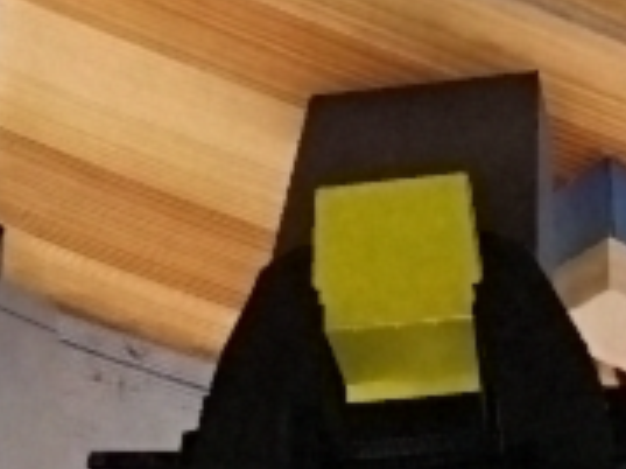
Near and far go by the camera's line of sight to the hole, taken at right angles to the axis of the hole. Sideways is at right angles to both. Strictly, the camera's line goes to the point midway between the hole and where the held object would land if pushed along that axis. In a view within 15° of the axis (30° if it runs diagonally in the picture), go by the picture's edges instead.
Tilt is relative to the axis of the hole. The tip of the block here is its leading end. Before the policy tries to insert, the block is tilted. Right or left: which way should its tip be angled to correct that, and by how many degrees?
Right, 7 degrees
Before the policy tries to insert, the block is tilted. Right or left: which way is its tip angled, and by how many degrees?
Left, 7 degrees
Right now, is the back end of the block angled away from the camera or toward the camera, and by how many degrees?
Toward the camera, 5 degrees
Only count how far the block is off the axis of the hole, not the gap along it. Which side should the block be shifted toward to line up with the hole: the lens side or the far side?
the far side
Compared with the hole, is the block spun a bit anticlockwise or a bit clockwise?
anticlockwise
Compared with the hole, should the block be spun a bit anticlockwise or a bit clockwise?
clockwise
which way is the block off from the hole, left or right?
right
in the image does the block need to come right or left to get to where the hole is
left
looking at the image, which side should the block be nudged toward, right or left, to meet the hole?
left
